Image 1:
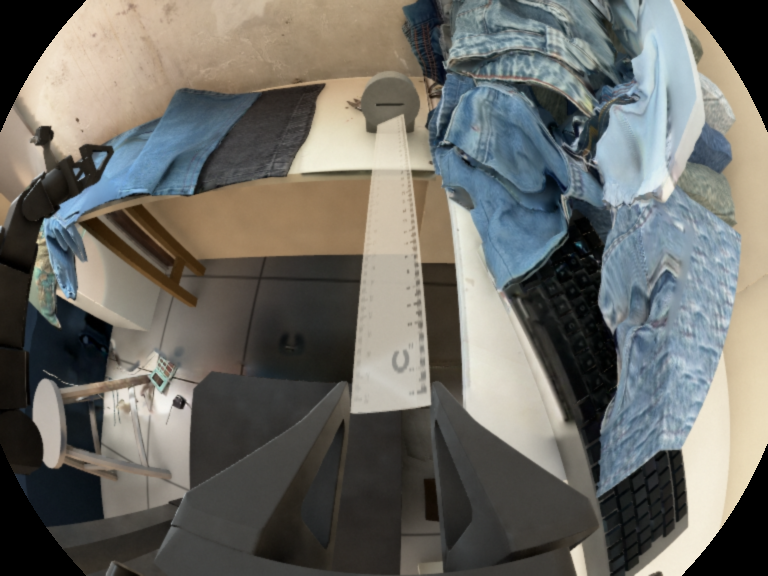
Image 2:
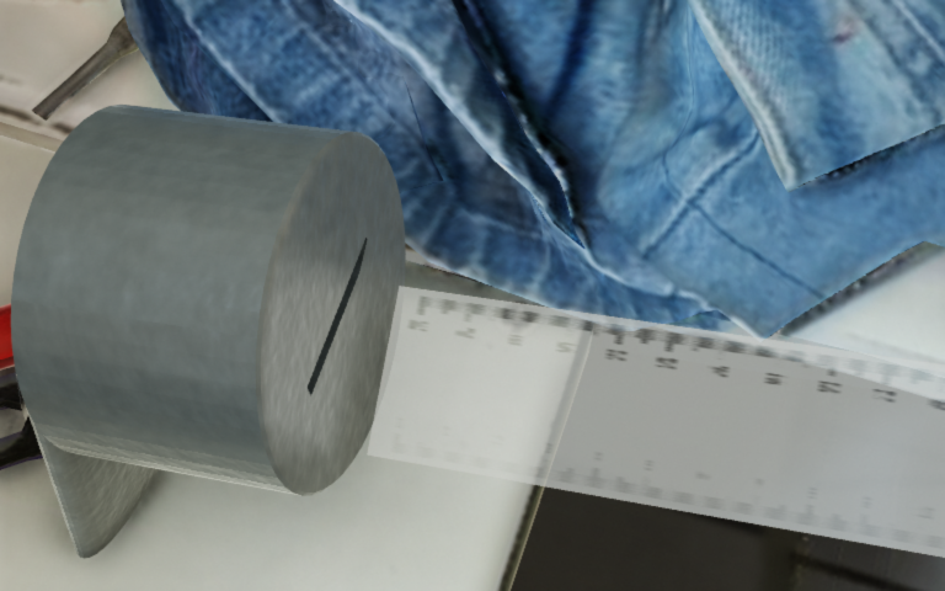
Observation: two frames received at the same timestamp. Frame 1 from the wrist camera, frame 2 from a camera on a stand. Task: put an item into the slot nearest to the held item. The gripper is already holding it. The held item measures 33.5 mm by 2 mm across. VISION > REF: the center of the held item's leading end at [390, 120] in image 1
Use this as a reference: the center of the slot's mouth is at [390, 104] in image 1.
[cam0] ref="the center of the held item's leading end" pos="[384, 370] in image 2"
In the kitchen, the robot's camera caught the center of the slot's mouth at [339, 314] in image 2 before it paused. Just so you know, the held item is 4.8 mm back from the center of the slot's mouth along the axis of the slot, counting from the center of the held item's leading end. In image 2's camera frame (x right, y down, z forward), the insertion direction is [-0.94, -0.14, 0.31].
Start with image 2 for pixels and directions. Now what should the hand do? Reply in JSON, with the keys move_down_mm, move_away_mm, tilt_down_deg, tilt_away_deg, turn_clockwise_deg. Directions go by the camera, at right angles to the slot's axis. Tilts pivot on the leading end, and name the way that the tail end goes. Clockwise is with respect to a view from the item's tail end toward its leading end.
{"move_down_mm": -9.2, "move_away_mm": -16.2, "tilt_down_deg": 0, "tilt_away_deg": 1, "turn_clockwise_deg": 25}

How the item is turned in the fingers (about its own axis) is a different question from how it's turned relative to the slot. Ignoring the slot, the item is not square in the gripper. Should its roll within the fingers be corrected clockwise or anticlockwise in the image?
Clockwise

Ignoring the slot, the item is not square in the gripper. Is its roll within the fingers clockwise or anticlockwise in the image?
Anticlockwise
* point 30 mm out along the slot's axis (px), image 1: [390, 111]
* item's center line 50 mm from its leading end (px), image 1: [390, 134]
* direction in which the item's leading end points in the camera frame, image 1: [0.02, -0.78, 0.62]
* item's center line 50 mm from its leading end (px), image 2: [631, 410]
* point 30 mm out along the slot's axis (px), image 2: [489, 337]
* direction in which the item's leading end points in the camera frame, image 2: [-0.94, -0.13, 0.33]
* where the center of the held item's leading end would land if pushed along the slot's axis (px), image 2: [362, 366]
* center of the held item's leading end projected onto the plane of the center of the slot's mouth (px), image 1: [390, 118]

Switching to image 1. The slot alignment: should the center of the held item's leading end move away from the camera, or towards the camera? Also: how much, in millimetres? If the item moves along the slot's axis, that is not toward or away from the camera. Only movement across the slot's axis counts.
towards, 19 mm

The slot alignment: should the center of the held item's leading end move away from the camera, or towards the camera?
towards
